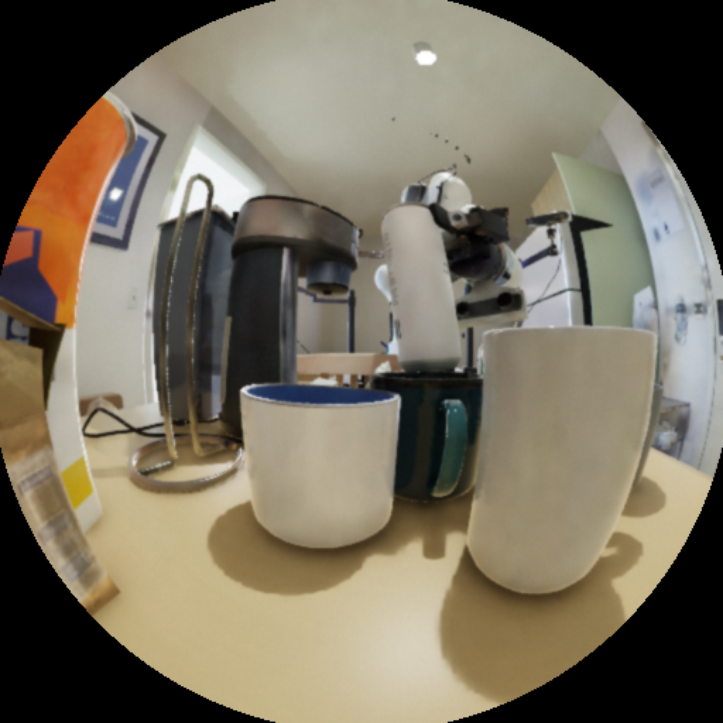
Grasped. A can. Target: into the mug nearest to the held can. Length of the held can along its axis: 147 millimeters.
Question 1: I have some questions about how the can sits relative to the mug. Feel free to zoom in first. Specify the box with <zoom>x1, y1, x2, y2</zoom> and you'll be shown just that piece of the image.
<zoom>260, 150, 500, 390</zoom>
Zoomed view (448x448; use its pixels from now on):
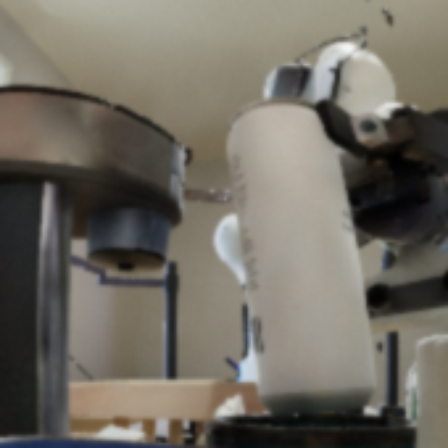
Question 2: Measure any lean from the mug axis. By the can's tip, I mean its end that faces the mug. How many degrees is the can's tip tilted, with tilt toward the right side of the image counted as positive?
5°
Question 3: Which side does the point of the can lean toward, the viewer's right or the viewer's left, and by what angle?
The viewer's right, 5°
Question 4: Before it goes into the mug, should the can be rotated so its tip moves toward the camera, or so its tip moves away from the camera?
It should be rotated so its tip moves away from the camera.
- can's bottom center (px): x=319, y=410
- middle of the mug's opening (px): x=317, y=420
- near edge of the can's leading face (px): x=319, y=412
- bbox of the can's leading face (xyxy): [269, 406, 369, 415]
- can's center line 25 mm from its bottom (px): x=314, y=356
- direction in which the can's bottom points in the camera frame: [0.08, 1.00, -0.02]
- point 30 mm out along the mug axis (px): x=318, y=354
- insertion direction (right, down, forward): [0.00, 1.00, 0.04]
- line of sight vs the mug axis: 85°
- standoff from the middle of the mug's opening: 4.6 mm
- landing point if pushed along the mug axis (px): x=319, y=420
